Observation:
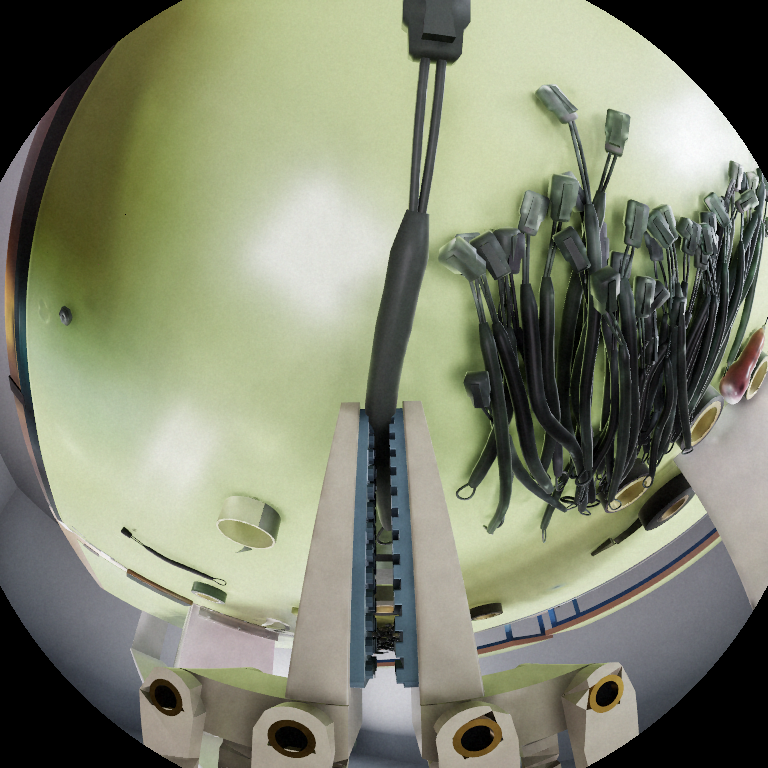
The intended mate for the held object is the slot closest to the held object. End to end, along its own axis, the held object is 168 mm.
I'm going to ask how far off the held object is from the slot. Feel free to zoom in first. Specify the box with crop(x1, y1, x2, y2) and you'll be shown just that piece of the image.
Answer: crop(340, 480, 440, 580)
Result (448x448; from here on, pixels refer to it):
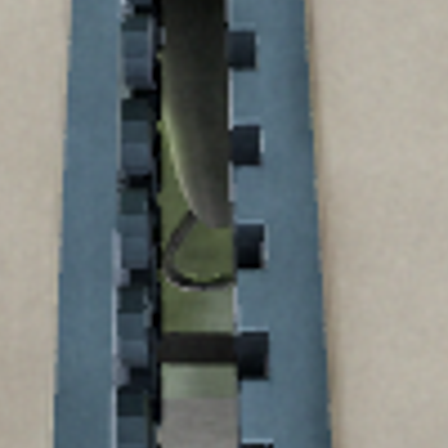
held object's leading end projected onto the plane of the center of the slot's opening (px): (202, 296)
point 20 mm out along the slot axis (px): (207, 264)

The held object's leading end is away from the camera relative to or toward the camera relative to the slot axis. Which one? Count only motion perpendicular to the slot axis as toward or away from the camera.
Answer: away

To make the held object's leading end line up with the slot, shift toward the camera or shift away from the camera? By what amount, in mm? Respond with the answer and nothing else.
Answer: toward, 6.1 mm
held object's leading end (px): (203, 286)
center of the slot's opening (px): (198, 348)

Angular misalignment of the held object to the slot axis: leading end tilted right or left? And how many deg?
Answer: 0°

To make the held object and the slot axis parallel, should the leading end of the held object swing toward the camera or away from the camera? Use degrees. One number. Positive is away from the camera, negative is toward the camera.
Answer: -6
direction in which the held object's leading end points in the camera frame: [-0.02, 0.76, 0.64]
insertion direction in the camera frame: [-0.04, 0.83, 0.56]
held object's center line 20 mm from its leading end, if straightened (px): (213, 194)
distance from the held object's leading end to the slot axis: 6.1 mm
